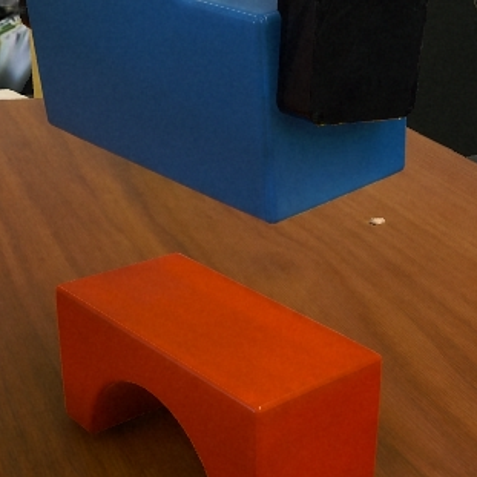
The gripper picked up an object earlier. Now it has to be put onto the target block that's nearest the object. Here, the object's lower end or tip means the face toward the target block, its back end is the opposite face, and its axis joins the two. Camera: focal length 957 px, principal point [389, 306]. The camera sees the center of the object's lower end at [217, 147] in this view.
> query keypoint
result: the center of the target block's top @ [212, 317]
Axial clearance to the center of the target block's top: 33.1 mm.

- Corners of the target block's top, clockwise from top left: [51, 284], [177, 250], [386, 353], [259, 410]
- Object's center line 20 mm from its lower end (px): [205, 24]
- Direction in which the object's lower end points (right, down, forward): [0.00, 0.86, 0.51]
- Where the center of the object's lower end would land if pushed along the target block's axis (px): [216, 327]
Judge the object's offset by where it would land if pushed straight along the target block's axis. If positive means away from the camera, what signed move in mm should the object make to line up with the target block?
+3.9 mm
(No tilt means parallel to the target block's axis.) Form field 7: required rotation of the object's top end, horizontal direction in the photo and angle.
Right, 5.3°
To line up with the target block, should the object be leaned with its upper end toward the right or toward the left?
Its upper end should be leaned toward the right.
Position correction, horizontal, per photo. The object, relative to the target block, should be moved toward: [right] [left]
Left
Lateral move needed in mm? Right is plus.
-0.8 mm
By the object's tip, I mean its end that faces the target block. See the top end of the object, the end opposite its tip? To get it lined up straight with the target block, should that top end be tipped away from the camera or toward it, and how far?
Away from the camera, 4.8 degrees.
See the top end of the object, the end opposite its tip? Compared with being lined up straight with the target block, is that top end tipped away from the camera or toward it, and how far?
Toward the camera, 4.8 degrees.
